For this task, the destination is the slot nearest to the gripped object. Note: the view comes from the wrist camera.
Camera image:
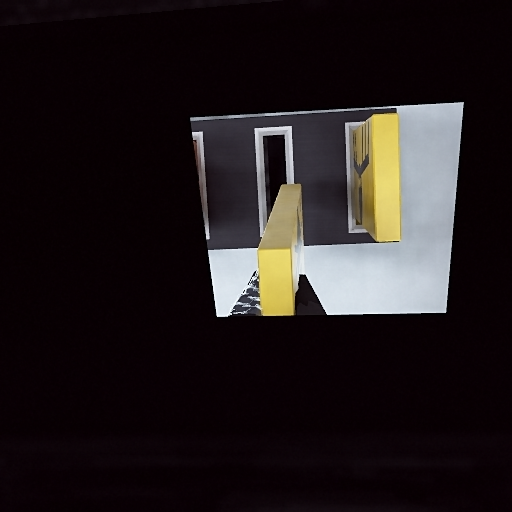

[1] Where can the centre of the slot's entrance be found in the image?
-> (275, 182)
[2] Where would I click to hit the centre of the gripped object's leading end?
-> (293, 231)
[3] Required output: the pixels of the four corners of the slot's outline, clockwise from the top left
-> (259, 133), (286, 131), (291, 230), (265, 232)
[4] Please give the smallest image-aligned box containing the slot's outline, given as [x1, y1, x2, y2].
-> [259, 131, 291, 232]
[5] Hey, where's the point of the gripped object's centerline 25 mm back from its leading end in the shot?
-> (290, 248)
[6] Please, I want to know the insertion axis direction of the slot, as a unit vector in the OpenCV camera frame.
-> [0.09, -0.14, 0.99]
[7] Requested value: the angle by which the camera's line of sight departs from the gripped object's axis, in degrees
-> 13 degrees
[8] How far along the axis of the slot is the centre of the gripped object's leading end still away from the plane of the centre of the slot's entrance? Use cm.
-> Unclear from nearly end-on: probably 1.20 to 3.60 cm. A look from the side would help.
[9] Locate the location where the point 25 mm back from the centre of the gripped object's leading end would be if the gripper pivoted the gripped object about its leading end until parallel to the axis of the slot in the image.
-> (290, 239)
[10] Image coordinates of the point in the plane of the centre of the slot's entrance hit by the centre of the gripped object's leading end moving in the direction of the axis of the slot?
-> (294, 226)
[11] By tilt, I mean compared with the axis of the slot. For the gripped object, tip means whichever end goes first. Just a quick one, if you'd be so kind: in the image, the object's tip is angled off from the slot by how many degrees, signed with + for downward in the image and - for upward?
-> -7°
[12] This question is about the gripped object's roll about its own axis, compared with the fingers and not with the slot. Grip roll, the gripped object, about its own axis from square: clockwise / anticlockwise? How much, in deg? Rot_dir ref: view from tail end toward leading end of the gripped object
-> 0 degrees
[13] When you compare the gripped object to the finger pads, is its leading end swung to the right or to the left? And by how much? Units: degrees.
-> 0 degrees
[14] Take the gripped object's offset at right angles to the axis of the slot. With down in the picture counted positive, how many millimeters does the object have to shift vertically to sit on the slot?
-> -16.9 mm
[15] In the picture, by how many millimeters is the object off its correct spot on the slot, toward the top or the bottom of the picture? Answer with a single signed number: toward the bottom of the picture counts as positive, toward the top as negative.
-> +16.9 mm
